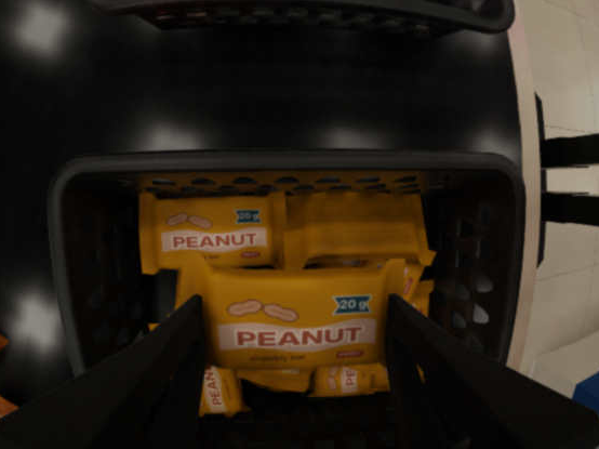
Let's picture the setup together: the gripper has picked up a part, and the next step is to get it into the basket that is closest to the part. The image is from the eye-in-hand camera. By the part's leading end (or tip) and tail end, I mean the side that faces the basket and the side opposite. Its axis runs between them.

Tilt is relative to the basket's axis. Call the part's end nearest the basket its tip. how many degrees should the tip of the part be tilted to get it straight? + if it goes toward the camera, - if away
-3°
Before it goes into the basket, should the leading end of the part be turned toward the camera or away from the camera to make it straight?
away
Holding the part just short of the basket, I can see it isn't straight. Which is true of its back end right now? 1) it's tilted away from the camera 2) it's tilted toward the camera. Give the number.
1
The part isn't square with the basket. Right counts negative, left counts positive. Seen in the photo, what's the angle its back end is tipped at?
2°
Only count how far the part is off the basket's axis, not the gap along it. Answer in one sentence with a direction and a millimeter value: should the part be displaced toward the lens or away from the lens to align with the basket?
It should be displaced 22.1 mm away from the lens.
